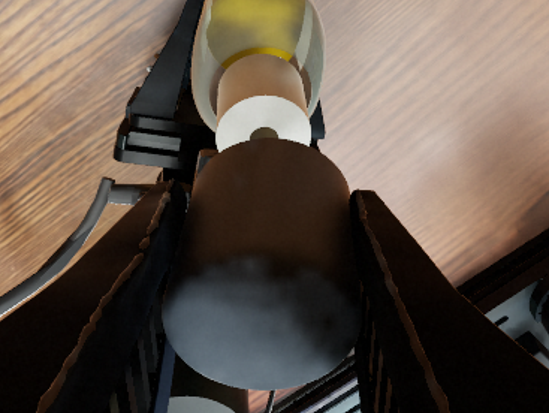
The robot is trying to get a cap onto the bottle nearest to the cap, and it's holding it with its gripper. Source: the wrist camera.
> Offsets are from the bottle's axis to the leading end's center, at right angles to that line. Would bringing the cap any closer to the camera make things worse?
Yes
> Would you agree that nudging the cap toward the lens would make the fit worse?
Yes
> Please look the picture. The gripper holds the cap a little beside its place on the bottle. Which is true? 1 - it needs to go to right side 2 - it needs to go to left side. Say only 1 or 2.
2
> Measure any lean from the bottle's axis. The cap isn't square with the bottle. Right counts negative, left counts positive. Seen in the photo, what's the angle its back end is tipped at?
6°
